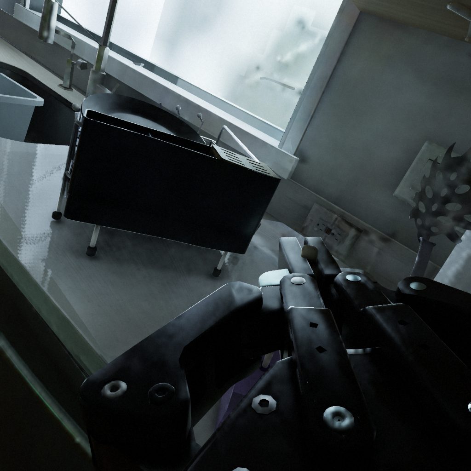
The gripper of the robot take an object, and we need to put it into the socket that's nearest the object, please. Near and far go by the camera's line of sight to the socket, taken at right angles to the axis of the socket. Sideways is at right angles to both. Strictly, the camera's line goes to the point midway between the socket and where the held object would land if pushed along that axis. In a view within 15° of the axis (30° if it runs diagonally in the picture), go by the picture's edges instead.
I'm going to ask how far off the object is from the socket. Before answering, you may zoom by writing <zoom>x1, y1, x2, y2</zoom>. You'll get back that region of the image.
<zoom>210, 310, 310, 410</zoom>
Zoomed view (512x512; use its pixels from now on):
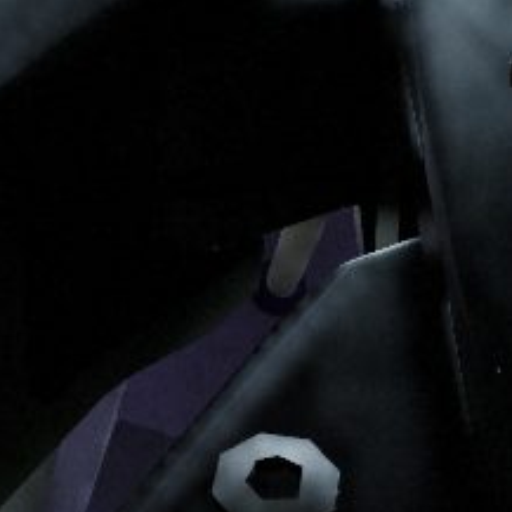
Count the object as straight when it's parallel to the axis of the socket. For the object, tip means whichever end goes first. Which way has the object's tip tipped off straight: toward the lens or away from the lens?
Away from the lens, by 20.8°.
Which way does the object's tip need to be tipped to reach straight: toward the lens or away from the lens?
Toward the lens, by 20.8°.
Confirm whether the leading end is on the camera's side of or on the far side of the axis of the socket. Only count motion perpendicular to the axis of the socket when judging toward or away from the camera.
camera's side
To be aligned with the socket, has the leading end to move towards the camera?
no
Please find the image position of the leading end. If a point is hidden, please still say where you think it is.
(281, 282)
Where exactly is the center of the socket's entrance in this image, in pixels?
(277, 288)
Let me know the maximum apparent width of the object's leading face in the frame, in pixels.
33
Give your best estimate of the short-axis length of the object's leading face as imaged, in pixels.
31
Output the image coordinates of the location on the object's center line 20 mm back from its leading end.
(290, 259)
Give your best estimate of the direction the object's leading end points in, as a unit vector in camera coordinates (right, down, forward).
[-0.01, 0.50, 0.87]
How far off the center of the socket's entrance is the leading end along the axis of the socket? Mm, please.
5.2 mm
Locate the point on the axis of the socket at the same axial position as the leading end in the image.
(283, 273)
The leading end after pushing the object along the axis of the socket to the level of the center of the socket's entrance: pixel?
(275, 298)
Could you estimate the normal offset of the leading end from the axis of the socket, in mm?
2.0
